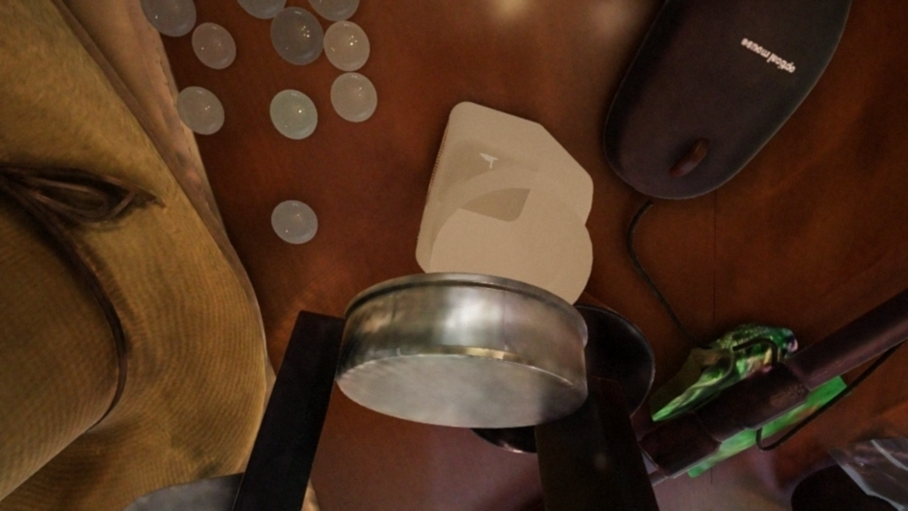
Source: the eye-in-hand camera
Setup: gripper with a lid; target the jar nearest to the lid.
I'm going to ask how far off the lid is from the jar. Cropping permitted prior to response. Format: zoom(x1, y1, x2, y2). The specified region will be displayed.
zoom(240, 71, 680, 511)
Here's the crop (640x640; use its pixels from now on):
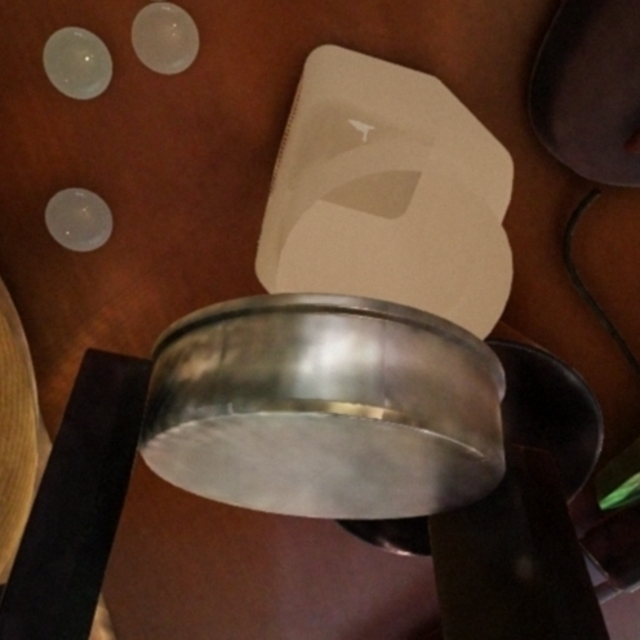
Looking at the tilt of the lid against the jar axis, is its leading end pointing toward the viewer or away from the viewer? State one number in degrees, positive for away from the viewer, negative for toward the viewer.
-30
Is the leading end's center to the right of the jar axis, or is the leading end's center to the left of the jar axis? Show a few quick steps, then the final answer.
Leading end at [324, 381], jar at [393, 284]
Gap along the axis ≈ 25.4 mm
Pushed straight on, it lands at [323, 286]
Its miss has a component of 69.8 px to the left
Scale that way ≈ 6.26 px/mm
Offset = 69.8 / 6.26 = 11.2 mm
Final answer: left
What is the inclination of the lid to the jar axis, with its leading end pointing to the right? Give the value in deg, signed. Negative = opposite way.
8
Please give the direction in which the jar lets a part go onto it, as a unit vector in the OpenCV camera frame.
[0.01, -0.45, 0.90]
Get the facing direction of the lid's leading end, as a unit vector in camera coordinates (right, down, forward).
[0.08, -0.84, 0.54]
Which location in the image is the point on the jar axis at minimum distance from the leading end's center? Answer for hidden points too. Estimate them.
[413, 378]
